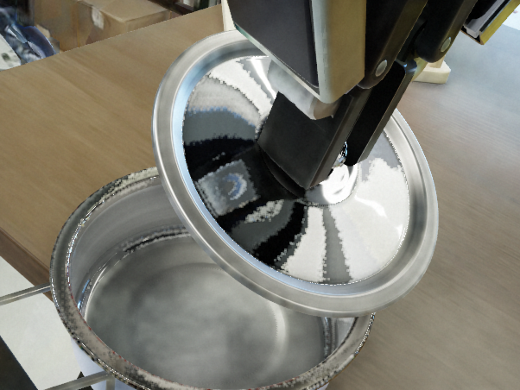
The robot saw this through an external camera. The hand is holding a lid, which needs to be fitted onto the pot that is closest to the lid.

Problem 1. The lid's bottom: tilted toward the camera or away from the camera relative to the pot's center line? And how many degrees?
Away, 17°

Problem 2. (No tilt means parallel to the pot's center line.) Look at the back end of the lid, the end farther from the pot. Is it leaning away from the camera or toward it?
Toward it

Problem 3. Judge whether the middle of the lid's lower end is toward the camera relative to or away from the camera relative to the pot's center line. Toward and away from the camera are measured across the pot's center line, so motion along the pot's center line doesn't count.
Away

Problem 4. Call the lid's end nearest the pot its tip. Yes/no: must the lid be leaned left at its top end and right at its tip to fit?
yes

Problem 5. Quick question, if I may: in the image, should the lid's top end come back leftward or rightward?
It should come back 20° leftward.

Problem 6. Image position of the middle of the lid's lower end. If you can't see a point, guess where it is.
(302, 159)

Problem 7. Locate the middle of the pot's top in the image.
(218, 257)

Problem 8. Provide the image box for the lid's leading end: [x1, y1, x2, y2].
[173, 51, 414, 292]

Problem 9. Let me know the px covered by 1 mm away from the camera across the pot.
2.3

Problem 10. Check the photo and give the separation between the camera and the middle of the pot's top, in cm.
18.7 cm

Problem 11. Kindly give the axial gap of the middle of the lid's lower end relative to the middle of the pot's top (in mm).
29.8 mm

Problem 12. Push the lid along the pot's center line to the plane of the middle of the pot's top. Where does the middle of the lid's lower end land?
(284, 230)

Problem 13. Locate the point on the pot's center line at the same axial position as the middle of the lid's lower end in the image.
(232, 182)
